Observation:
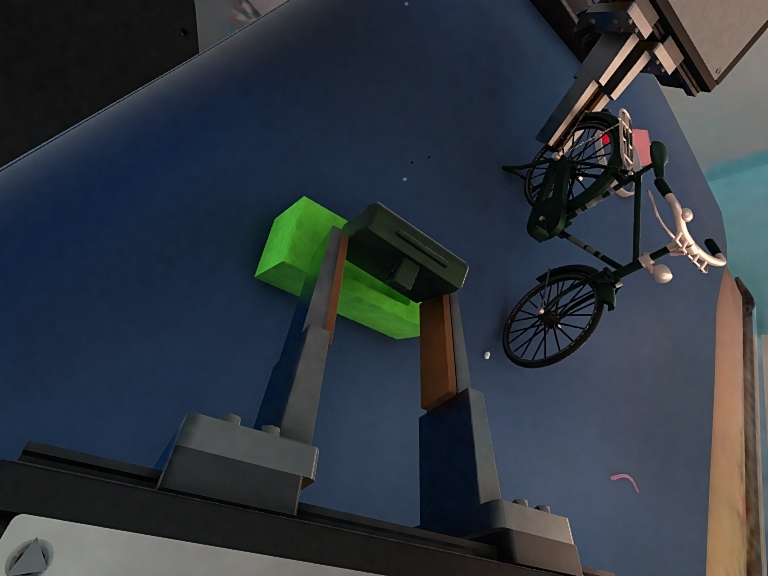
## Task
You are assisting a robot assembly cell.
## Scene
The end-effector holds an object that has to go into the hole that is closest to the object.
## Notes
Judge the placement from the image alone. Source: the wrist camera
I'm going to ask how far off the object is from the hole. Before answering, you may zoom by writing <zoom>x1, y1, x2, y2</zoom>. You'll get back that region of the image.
<zoom>220, 150, 480, 410</zoom>
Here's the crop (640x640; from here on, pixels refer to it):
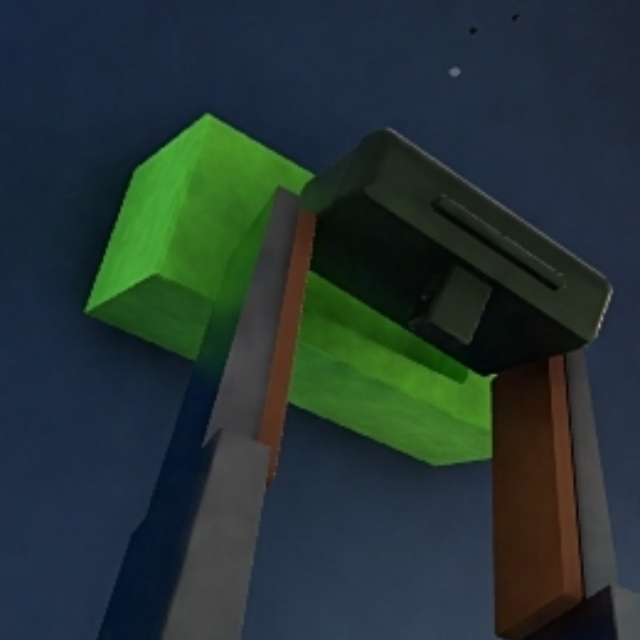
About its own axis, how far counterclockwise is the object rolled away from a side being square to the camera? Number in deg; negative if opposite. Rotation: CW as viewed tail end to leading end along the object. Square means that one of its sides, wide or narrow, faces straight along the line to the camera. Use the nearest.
+35
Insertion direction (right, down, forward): [-0.60, 0.19, 0.77]
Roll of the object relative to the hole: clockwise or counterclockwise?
Clockwise
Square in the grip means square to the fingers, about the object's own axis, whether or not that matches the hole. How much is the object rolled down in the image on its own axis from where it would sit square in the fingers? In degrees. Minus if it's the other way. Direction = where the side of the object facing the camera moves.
-7
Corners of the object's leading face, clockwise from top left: [306, 178], [512, 313], [485, 380], [270, 248]
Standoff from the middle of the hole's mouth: 11.7 mm
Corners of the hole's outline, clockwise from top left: [278, 187], [482, 301], [465, 386], [250, 280]
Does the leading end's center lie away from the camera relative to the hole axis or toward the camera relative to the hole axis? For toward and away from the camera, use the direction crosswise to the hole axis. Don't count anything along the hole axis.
Toward
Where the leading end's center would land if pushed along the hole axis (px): [357, 297]
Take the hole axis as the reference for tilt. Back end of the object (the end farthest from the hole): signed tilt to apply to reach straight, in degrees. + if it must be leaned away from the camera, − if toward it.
10°
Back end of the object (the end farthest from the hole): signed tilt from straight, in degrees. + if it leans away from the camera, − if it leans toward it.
-10°
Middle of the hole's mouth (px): [376, 291]
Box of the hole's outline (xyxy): [250, 187, 482, 386]
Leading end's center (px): [398, 282]
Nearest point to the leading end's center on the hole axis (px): [417, 276]
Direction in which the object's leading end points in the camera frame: [-0.45, 0.17, 0.87]
